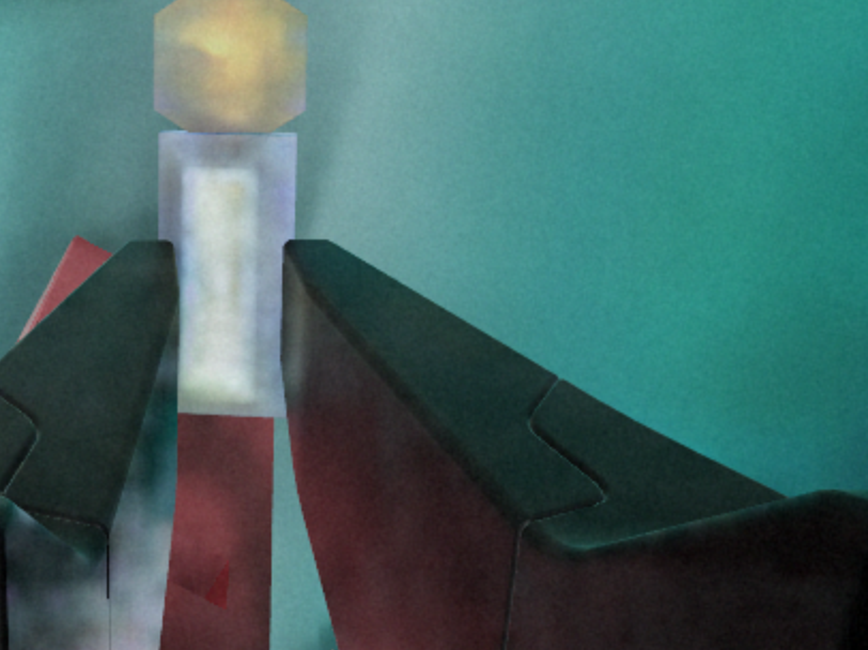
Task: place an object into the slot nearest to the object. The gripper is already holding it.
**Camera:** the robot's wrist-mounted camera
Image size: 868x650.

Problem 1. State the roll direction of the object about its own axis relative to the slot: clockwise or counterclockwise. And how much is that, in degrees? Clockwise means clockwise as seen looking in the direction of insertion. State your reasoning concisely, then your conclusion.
Across its leading end, its midline runs from [158, 409] to [290, 415]
Matched to the slot, that would run from [158, 409] to [290, 414]
So it's rolled about 1° clockwise
=> 1° clockwise
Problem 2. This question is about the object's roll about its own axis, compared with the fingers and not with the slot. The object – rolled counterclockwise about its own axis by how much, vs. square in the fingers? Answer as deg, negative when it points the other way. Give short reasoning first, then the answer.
Across its leading end, its midline runs from [158, 409] to [290, 415]
Square in the fingers, that would run from [157, 412] to [289, 411]
So it's rolled about 7° clockwise
=> -7
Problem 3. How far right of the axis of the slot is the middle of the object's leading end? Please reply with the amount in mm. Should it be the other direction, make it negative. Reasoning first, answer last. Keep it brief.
Leading end at [223, 412], slot at [144, 541]
Gap along the axis ≈ 15.2 mm
Pushed straight in, it lands at [146, 541]
Its miss has a component of 1.7 px right
Scale that way ≈ 10.98 px/mm
Offset = 1.7 / 10.98 = 0.2 mm
=> 0.2
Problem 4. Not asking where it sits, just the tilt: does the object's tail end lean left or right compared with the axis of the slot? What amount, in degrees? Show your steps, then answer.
Leading end at [223, 412]
30 mm back along its center line: [227, 82]
If it were straight, that would be at [393, 131]
The difference has a component of 167.5 px left
At about 11.79 px/mm, that's 167.5 / 11.79 = 14.2 mm
Its tail end leans asin(14.2 / 30) = 28° that way, so its leading end points right
=> 28° left
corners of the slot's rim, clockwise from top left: [67, 475], [229, 561], [226, 610], [53, 518]
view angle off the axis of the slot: 58°
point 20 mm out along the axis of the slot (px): [247, 369]
